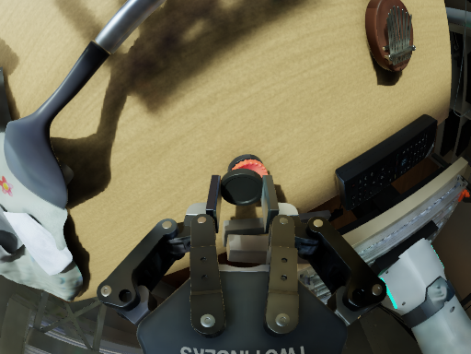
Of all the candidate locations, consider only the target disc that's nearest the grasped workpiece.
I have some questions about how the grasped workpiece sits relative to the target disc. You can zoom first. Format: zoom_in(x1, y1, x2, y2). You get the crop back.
zoom_in(190, 100, 300, 210)
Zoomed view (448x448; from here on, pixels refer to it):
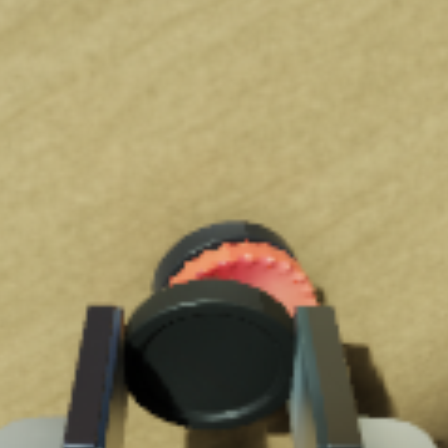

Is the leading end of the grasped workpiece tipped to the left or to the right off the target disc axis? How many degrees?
Right, 12 degrees

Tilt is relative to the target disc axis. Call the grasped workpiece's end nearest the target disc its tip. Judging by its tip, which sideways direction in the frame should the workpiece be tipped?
Left

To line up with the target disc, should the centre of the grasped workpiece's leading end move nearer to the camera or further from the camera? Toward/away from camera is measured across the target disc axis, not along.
Further

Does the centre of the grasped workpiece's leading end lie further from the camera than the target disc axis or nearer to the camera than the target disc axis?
Nearer

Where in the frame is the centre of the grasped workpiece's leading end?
(211, 346)

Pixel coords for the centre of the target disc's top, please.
(242, 324)

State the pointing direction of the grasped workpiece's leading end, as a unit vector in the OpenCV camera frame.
[0.02, -0.65, 0.76]

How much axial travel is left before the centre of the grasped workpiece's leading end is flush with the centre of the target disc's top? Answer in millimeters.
14 mm

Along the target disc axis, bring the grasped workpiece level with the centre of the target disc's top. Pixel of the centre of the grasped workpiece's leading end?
(196, 301)

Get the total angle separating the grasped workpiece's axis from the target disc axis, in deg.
12 degrees
